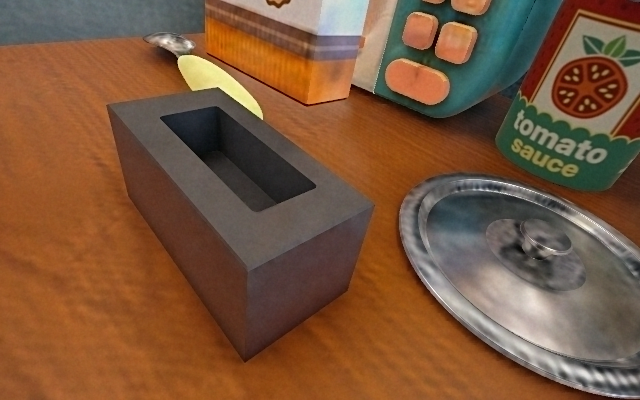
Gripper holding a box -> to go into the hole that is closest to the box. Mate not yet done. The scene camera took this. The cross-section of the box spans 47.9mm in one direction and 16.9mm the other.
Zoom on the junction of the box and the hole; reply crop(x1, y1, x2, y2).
crop(110, 0, 430, 320)
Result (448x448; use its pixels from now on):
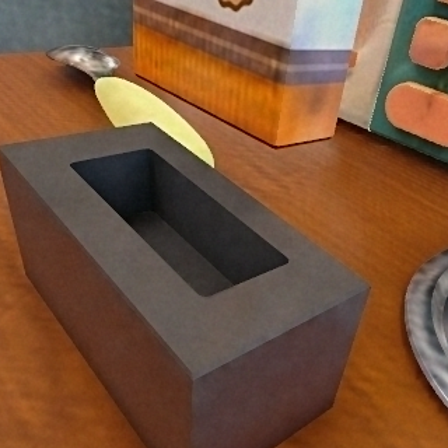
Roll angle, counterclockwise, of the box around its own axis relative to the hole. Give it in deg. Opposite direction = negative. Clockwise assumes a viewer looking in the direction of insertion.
+3
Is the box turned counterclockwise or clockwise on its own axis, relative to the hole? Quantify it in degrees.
Counterclockwise, 3°
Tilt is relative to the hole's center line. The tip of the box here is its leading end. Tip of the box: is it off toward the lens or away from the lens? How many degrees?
Toward the lens, 4°
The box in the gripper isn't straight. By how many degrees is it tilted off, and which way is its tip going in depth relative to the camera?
4°, tip toward the camera
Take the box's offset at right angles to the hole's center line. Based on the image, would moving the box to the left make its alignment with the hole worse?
No
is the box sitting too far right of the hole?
yes
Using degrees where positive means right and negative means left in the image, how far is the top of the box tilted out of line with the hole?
2°
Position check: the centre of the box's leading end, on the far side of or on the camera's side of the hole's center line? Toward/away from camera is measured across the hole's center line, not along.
Far side
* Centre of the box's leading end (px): (226, 107)
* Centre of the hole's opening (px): (171, 208)
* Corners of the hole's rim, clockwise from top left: (67, 163), (149, 147), (292, 261), (202, 299)
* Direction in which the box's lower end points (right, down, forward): [-0.17, 0.81, 0.56]
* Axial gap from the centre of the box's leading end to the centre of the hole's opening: 13 mm
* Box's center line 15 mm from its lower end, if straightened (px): (231, 31)
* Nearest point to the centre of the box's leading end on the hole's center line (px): (170, 147)
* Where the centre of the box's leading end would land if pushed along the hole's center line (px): (223, 160)
